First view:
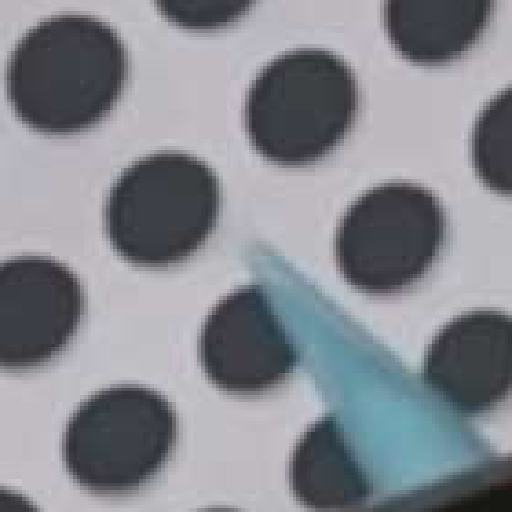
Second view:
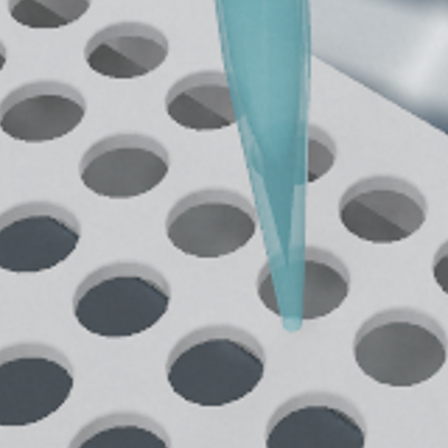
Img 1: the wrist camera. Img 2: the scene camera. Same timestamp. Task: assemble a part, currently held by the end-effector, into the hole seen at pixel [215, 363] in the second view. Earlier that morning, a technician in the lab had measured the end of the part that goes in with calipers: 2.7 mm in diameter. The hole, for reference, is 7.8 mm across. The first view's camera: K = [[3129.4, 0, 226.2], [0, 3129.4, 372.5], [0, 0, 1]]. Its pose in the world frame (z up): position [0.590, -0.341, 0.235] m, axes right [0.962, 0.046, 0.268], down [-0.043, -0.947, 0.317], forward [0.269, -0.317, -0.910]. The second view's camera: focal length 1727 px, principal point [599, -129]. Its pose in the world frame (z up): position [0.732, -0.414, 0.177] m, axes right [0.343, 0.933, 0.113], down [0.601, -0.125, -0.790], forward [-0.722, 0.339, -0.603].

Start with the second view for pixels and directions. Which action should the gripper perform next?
Tilt the part's rear end 3° right, pivoting on its leading end. Move the part 6 mm left and 2 mm towards the camera. Then guide it straight in.
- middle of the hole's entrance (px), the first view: [259, 343]
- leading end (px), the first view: [254, 250]
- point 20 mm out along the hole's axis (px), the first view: [358, 452]
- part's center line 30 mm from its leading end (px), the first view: [416, 446]
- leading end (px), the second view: [292, 324]
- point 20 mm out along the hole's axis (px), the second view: [210, 195]
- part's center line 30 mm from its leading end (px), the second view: [269, 66]
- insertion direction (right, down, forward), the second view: [-0.11, 0.79, 0.60]
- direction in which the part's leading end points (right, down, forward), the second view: [-0.06, 0.77, 0.63]
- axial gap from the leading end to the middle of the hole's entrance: 1 mm
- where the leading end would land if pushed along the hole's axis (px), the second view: [292, 335]
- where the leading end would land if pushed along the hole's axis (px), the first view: [247, 244]
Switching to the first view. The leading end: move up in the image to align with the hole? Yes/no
no
